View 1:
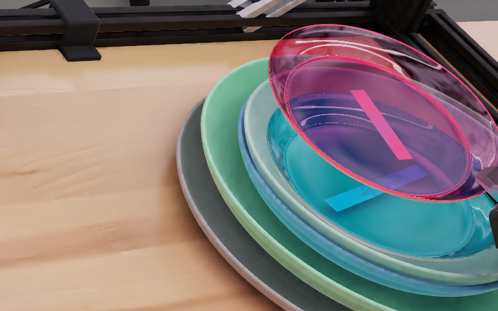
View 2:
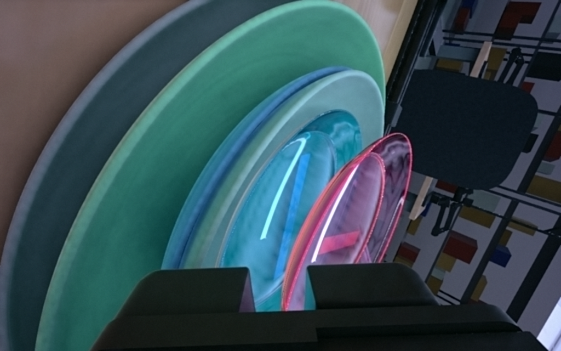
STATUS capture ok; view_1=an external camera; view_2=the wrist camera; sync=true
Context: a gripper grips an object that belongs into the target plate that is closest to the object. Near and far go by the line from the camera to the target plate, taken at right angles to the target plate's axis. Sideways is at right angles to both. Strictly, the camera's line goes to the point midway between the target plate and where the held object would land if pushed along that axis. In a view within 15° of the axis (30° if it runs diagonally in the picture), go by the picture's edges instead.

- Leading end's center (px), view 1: [378, 124]
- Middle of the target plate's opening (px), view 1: [398, 164]
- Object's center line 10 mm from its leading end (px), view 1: [385, 112]
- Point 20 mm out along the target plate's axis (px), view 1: [412, 138]
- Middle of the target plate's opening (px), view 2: [314, 240]
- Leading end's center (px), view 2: [341, 239]
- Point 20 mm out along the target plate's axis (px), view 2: [344, 256]
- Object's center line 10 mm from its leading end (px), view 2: [354, 245]
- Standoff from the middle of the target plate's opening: 7.6 mm
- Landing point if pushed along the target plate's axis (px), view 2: [331, 233]
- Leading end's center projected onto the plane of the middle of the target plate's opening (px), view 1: [373, 134]
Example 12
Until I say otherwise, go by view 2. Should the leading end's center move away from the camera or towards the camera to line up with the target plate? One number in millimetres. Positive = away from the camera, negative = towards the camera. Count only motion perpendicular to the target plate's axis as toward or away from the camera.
-27.3
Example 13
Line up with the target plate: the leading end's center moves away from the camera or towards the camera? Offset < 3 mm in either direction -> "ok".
Towards
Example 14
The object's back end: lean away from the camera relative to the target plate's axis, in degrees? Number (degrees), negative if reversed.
-4.7
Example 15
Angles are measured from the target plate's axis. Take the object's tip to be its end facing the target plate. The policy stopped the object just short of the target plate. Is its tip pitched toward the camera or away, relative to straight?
Its tip is pitched away from the camera.
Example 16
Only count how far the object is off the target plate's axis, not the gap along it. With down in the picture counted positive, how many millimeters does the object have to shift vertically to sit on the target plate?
8.8 mm
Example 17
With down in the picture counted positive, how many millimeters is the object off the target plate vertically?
-8.8 mm
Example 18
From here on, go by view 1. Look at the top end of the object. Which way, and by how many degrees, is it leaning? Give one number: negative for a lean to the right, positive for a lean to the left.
-3.0°
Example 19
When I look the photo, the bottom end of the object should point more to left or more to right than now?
right
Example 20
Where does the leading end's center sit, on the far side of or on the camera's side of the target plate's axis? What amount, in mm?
Far side, 18.4 mm
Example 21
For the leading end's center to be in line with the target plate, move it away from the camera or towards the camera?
Towards
